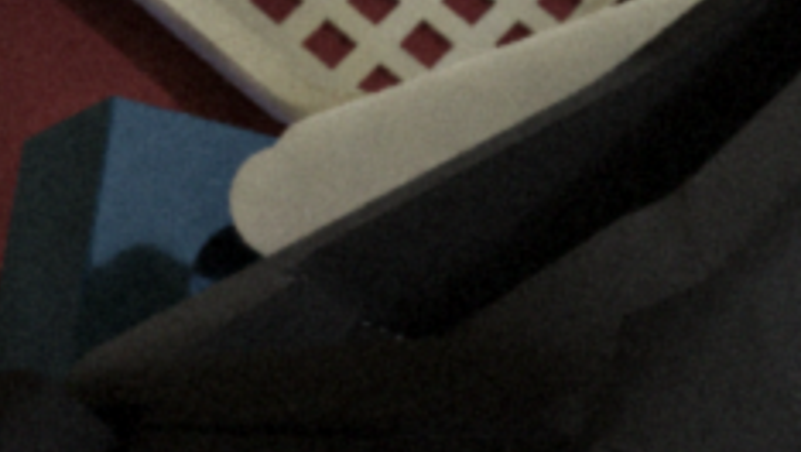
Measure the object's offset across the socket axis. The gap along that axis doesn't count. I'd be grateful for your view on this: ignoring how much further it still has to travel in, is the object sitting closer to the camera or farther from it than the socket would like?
closer

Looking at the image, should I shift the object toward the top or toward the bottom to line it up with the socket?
Shift it toward the bottom of the image.

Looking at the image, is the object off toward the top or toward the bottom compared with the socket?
It's off toward the top of the image.

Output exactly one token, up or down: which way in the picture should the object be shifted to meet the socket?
down
